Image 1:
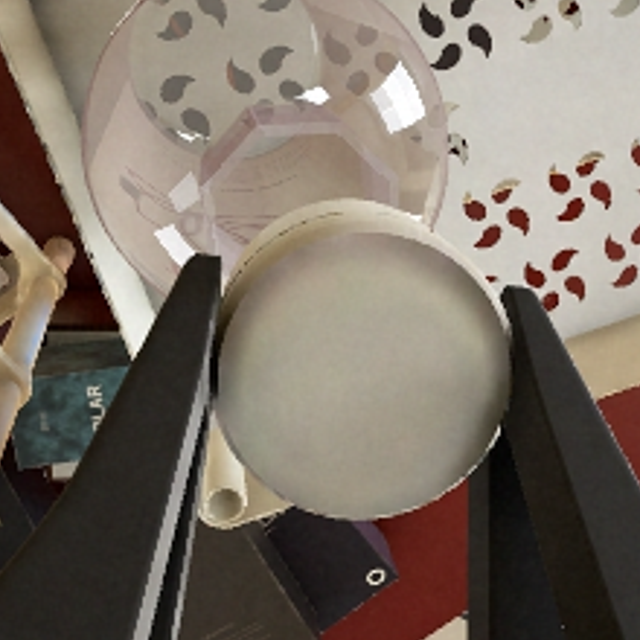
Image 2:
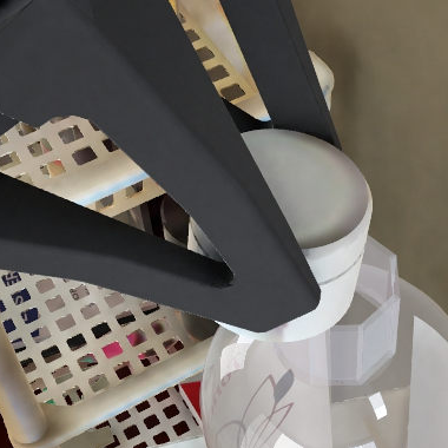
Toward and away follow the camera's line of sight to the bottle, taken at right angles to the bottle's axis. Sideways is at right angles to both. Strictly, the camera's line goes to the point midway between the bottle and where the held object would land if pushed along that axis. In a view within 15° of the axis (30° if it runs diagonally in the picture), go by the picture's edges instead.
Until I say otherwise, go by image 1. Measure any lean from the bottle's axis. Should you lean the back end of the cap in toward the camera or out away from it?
away
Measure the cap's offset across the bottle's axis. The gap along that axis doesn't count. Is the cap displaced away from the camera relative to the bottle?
Yes
